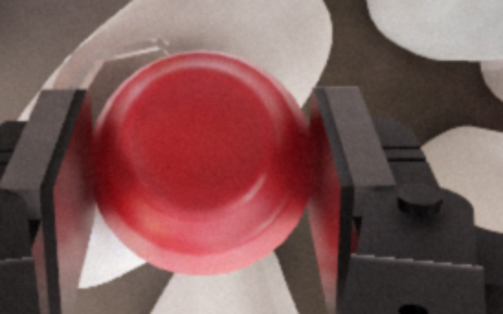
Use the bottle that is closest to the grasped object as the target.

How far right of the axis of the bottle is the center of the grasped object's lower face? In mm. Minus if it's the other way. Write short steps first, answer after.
Leading end at (202, 162), bottle at (143, 124)
Gap along the axis ≈ 6.4 mm
Pushed straight on, it lands at (202, 159)
Its miss has a component of 58.9 px right
Scale that way ≈ 6.2 px/mm
Offset = 58.9 / 6.2 = 9.5 mm
Final answer: 9.5

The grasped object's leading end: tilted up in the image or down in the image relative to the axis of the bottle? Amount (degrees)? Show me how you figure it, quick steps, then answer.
Leading end at (202, 162)
20 mm back along its center line: (199, 148)
If it were straight, that would be at (200, 173)
The difference has a component of 24.8 px up in the image
At about 7.29 px/mm, that's 24.8 / 7.29 = 3.4 mm
Its rear end leans asin(3.4 / 20) = 10° that way, so its leading end points down in the image
Final answer: 10° down

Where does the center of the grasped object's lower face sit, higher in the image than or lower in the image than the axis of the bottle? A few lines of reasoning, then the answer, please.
Leading end at (202, 162), bottle at (143, 124)
Gap along the axis ≈ 6.4 mm
Pushed straight on, it lands at (202, 159)
Its miss has a component of 34.3 px down in the image
Scale that way ≈ 6.19 px/mm
Offset = 34.3 / 6.19 = 5.5 mm
Final answer: lower

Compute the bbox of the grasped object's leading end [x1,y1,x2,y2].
[89, 52, 313, 275]

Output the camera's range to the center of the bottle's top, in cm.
17.4 cm

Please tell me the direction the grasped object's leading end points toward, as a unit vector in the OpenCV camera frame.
[0.00, 0.14, 0.99]

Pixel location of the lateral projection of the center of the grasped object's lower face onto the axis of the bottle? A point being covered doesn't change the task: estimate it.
(140, 126)
